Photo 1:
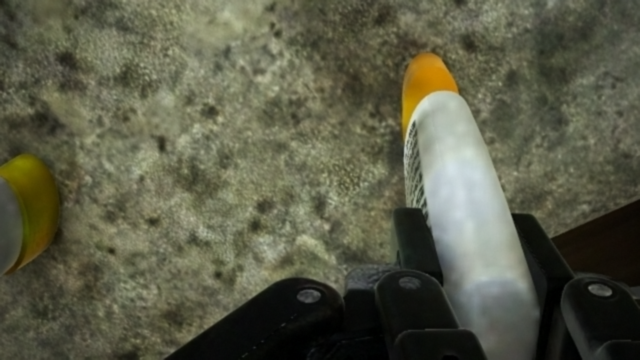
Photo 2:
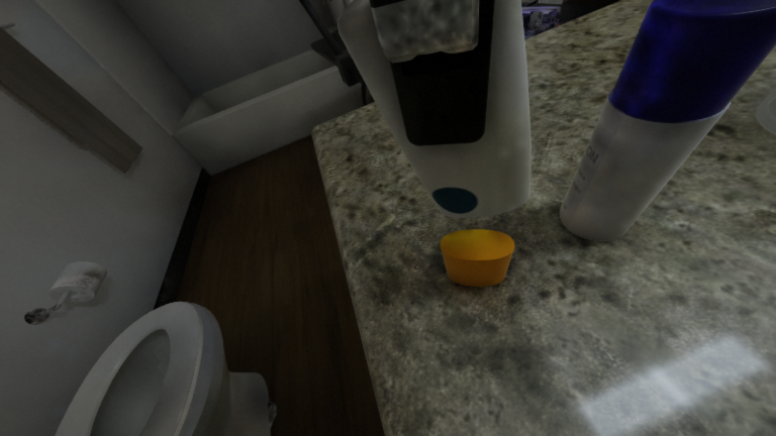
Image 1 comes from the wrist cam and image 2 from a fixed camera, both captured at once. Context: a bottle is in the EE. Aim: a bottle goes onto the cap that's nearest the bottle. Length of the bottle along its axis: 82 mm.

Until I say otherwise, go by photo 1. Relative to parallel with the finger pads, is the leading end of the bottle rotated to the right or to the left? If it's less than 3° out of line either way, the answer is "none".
none

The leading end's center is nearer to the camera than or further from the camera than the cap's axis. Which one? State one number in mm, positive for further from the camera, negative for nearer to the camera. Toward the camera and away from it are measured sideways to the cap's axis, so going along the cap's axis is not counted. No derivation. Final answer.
-2

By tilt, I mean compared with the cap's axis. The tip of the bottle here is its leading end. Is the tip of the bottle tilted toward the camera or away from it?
toward

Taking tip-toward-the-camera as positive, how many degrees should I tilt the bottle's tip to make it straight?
-13 degrees

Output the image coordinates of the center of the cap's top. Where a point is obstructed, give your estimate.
(431, 120)

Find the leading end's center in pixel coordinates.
(437, 148)

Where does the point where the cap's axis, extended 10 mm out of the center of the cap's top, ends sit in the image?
(433, 129)

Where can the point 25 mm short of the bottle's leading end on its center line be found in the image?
(448, 195)

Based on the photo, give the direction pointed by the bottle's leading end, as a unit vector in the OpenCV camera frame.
[0.03, -0.55, 0.84]

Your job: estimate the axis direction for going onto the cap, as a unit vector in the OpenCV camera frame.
[0.08, -0.35, 0.93]

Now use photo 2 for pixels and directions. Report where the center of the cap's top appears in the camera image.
(475, 244)

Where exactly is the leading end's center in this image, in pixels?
(480, 198)

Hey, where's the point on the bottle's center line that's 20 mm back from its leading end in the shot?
(470, 166)

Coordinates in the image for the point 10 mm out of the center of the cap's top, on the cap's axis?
(476, 233)

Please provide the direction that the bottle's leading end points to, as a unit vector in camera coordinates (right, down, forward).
[0.45, 0.57, 0.69]

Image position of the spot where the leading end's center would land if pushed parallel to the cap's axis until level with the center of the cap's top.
(478, 243)

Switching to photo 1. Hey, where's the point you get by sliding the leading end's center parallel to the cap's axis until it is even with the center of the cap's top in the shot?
(430, 116)

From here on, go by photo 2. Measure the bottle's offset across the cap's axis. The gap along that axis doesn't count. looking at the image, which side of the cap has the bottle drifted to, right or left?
right

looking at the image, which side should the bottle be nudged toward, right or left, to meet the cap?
left
